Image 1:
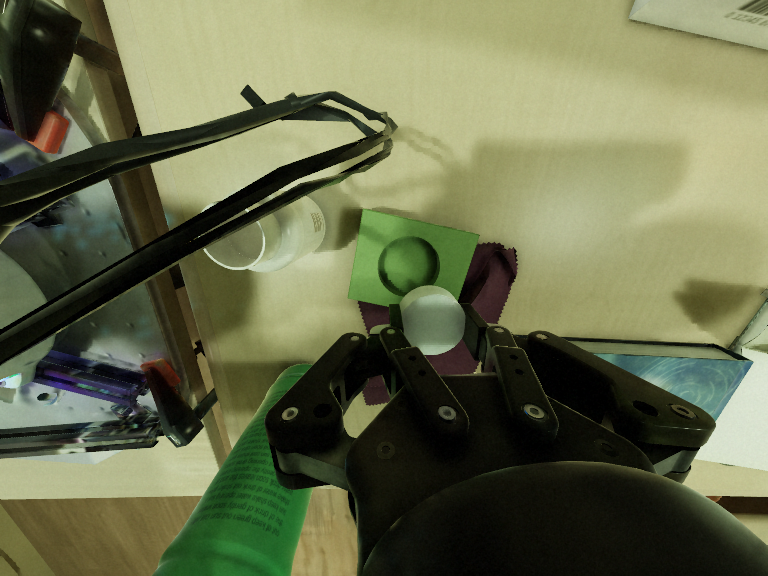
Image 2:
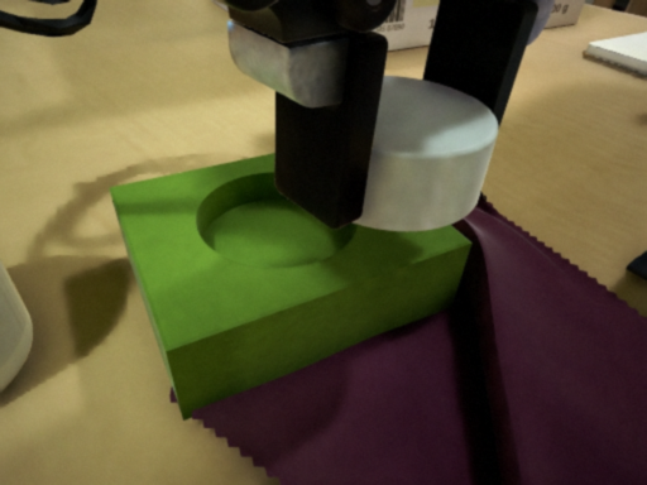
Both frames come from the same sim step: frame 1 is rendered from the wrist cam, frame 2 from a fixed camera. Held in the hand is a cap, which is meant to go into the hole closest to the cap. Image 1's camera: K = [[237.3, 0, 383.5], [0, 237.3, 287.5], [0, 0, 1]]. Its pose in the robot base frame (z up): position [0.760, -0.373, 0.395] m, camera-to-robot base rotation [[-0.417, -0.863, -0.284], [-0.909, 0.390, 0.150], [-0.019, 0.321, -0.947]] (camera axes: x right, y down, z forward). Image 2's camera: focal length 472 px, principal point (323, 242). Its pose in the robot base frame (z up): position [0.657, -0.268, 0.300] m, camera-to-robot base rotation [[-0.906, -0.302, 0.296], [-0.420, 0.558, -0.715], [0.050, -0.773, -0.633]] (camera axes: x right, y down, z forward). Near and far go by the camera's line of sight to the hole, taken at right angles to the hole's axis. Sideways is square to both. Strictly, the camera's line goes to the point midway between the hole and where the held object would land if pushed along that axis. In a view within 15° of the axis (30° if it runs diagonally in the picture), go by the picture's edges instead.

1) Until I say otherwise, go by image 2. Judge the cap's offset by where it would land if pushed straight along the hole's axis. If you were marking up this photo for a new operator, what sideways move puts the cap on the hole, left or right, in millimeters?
Left, 29.2 mm
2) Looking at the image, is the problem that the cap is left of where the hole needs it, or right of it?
It's right of it.
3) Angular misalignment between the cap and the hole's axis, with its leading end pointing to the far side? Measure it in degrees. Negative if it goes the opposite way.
-1
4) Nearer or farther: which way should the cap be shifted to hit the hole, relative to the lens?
Farther
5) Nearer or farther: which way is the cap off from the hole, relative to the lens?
Nearer
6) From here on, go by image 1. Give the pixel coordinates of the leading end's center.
(427, 314)
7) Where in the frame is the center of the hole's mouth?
(408, 267)
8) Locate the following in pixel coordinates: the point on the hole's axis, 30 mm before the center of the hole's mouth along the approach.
(412, 278)
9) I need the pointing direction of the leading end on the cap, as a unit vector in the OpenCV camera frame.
[0.00, -0.32, 0.95]
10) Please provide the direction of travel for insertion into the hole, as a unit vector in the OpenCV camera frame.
[0.02, -0.32, 0.95]
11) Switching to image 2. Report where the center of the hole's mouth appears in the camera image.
(278, 213)
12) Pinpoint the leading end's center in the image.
(388, 178)
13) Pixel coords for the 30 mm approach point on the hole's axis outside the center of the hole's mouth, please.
(277, 120)
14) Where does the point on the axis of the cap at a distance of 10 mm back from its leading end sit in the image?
(394, 142)
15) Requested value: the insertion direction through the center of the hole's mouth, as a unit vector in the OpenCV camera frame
[-0.05, 0.77, 0.63]
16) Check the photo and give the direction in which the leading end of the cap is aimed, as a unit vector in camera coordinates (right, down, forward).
[-0.06, 0.78, 0.62]
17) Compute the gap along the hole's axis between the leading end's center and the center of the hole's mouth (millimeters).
22.1 mm
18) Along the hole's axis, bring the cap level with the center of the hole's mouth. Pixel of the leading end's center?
(377, 246)
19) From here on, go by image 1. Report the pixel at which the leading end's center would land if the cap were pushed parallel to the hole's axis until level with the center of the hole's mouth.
(423, 302)
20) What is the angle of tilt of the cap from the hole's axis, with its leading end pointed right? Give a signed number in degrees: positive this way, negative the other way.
-1
